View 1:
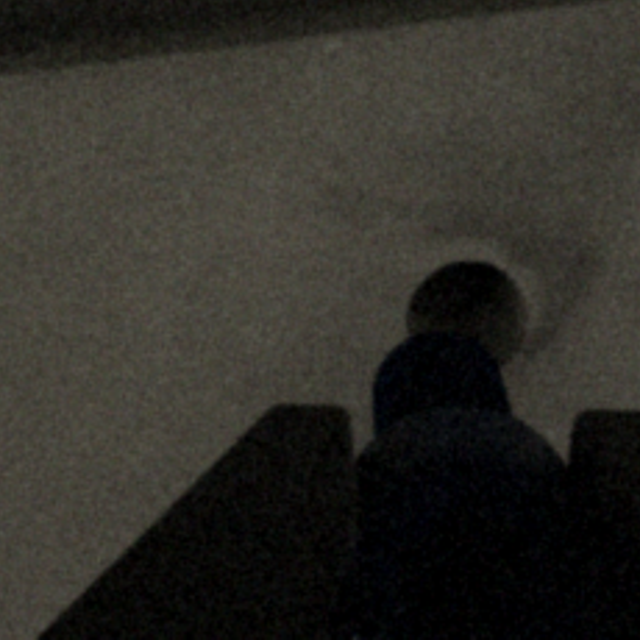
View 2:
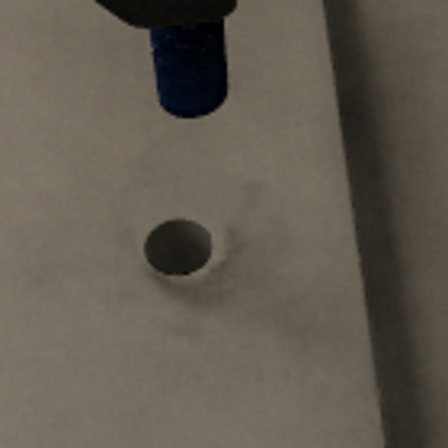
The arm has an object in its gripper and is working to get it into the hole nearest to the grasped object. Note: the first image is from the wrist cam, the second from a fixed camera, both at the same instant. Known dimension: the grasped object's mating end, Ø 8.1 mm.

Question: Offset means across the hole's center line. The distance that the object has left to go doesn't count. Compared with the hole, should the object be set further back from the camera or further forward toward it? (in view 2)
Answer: Further forward

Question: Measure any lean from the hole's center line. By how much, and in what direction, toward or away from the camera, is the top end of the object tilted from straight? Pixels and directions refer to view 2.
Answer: 3.1° away from the camera

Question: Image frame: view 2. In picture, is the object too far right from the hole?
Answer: Yes

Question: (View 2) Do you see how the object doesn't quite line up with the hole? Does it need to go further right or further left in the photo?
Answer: It needs to go further left.
